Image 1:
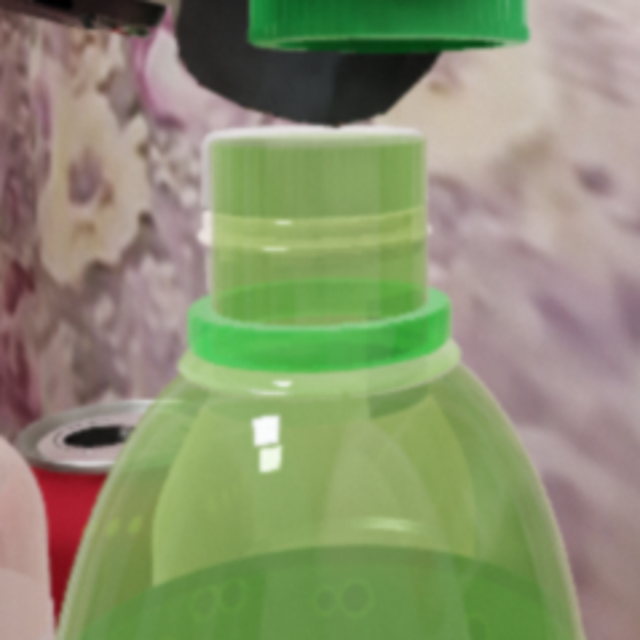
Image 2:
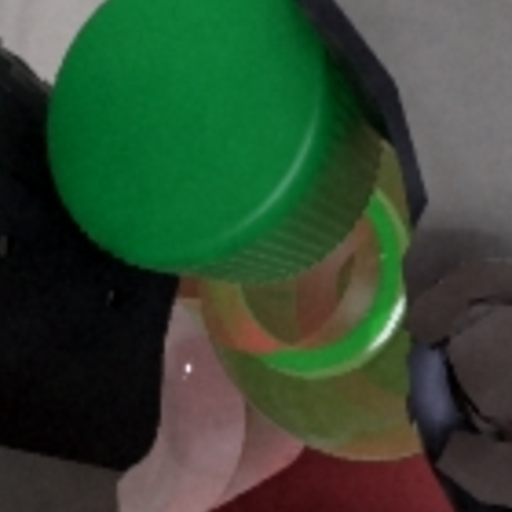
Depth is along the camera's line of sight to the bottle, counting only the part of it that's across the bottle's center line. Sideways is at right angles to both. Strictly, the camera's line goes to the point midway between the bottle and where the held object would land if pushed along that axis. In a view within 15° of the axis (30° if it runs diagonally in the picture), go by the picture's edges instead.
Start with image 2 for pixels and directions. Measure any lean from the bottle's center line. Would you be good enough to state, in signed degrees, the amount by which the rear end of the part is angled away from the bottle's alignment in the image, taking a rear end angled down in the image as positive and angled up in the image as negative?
+2°
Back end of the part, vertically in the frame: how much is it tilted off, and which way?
2°, down
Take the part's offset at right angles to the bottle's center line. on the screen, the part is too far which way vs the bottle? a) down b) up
b
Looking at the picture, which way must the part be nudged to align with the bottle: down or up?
Down
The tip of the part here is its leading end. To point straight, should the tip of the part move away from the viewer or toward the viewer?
away
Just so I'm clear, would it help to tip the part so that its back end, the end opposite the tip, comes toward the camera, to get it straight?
Yes
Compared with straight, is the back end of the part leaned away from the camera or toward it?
Away from the camera
